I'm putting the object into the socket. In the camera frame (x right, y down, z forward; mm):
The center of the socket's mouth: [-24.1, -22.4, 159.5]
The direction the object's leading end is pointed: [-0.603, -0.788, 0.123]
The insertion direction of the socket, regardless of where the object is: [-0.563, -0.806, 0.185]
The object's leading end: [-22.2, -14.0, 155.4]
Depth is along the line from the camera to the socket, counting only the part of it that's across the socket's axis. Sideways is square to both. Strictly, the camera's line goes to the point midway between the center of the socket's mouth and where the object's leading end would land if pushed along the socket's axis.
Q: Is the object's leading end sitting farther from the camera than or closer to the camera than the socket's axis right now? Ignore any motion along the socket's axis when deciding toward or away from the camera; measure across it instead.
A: closer
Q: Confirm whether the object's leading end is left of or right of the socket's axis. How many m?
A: 0.0033 m left
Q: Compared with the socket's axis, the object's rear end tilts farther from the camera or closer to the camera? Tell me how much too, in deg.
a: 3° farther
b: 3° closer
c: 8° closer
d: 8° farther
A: a
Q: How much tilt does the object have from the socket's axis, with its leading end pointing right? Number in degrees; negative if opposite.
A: -3
